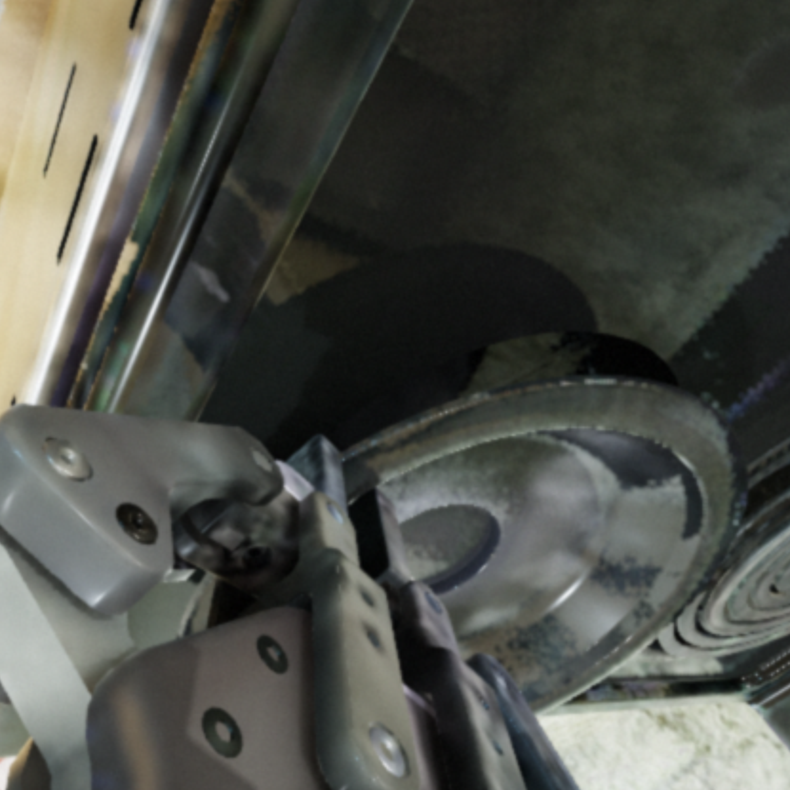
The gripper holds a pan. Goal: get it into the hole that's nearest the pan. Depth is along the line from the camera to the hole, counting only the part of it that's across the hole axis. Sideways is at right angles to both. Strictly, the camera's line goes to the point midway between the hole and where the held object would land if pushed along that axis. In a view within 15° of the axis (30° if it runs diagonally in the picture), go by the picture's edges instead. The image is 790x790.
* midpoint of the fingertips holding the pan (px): (326, 495)
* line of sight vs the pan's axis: 54.9 degrees
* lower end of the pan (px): (427, 546)
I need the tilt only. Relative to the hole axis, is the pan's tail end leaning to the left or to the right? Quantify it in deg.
1.0 degrees left
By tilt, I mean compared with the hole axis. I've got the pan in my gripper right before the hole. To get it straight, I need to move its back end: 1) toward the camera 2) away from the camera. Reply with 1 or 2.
2
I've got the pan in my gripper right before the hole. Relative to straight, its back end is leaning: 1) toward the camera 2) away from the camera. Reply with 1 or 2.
1
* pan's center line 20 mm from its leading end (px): (450, 590)
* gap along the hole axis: 0.75 cm
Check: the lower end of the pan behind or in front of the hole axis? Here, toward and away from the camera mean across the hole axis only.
in front
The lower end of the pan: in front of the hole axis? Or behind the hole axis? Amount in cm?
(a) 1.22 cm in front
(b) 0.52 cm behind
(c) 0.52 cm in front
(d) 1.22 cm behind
a
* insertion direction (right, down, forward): [-0.29, -0.70, 0.66]
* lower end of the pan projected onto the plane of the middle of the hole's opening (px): (418, 530)
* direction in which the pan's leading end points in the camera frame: [-0.23, -0.65, 0.72]
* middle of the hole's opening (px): (465, 523)
